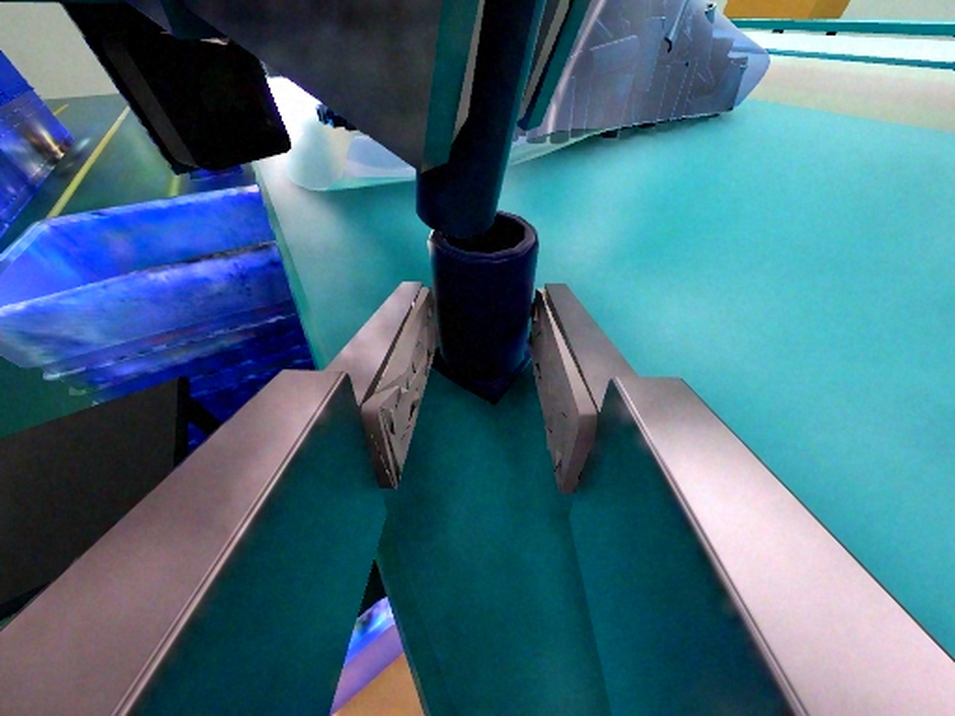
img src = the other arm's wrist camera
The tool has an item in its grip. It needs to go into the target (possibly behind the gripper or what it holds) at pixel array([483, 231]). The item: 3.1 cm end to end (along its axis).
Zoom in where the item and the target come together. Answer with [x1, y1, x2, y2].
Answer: [330, 60, 560, 290]
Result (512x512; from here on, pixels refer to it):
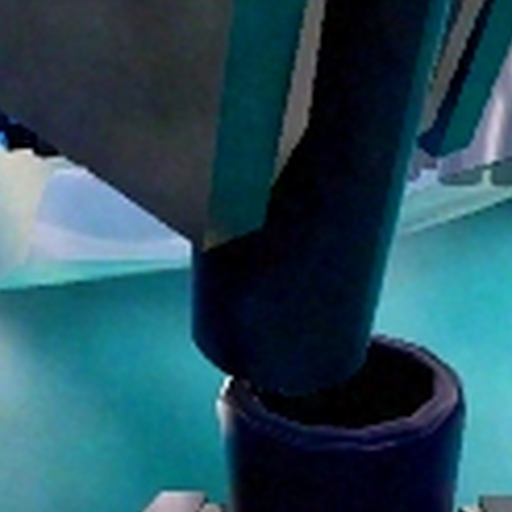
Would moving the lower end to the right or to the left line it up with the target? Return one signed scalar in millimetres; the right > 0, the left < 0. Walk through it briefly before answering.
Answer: Lower end at [279, 343], target at [343, 380]
Gap along the axis ≈ 3.3 mm
Pushed straight in, it lands at [281, 387]
Its miss has a component of 61.8 px to the left
Scale that way ≈ 13.15 px/mm
Offset = 61.8 / 13.15 = 4.7 mm
Answer: +4.7
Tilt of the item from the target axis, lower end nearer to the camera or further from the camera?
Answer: Further
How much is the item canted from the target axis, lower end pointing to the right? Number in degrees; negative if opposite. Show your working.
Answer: Lower end at [279, 343]
10 mm back along its center line: [298, 191]
If it were straight, that would be at [269, 180]
The difference has a component of 28.4 px to the right
At about 16.43 px/mm, that's 28.4 / 16.43 = 1.7 mm
Its rear end leans asin(1.7 / 10) = 10° that way, so its lower end points to the left
Answer: -10
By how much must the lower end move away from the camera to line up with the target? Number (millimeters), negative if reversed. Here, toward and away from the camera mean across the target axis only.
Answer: +0.9
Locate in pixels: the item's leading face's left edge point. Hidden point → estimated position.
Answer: [190, 330]
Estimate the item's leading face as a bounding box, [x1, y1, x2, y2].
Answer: [190, 295, 364, 397]
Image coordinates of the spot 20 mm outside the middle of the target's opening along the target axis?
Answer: [347, 32]
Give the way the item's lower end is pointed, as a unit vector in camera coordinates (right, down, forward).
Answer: [-0.17, 0.56, 0.81]
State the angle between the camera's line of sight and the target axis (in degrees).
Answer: 64 degrees
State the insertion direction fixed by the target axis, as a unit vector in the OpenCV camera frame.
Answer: [0.00, 0.66, 0.75]
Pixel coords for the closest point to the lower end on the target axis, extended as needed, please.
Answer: [343, 337]
